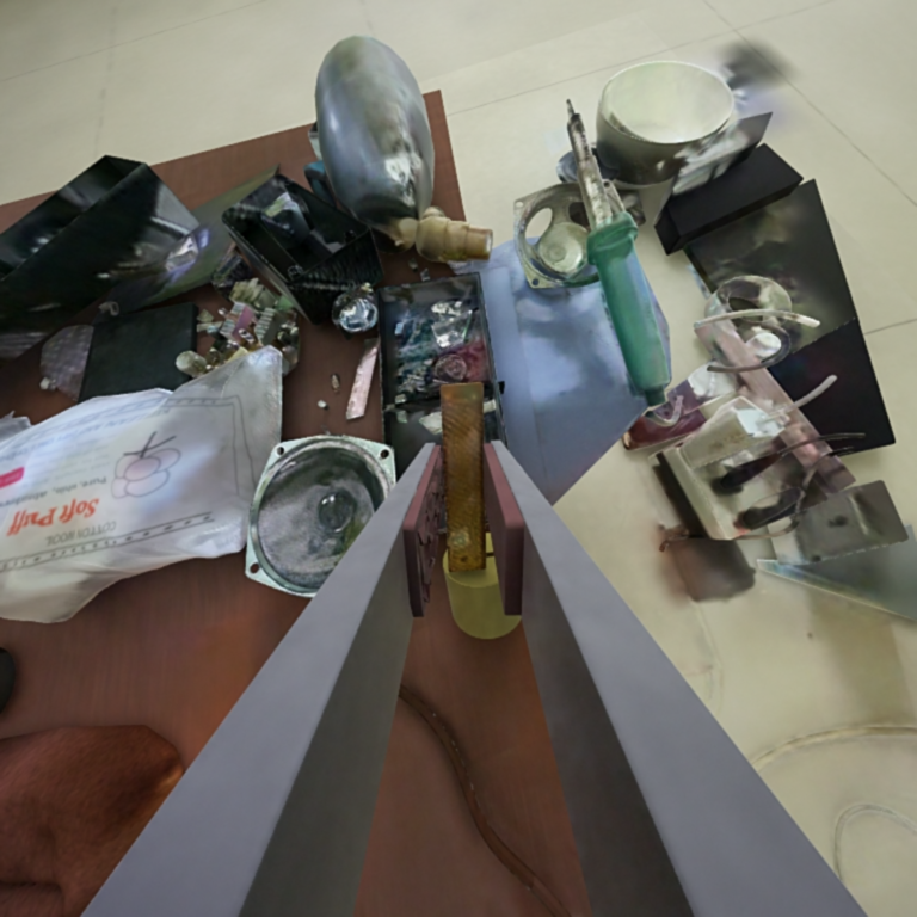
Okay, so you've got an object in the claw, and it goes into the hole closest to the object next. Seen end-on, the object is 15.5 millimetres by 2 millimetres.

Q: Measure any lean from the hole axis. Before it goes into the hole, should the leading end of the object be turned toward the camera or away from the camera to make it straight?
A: away

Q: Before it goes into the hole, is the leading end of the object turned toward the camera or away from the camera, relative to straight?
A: toward

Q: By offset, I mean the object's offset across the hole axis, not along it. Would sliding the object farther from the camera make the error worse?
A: No

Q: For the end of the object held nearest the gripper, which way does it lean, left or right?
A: right

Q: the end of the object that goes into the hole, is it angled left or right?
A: left

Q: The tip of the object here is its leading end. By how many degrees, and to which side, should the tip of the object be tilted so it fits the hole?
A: 6° to the right

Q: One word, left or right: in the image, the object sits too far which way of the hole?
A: left
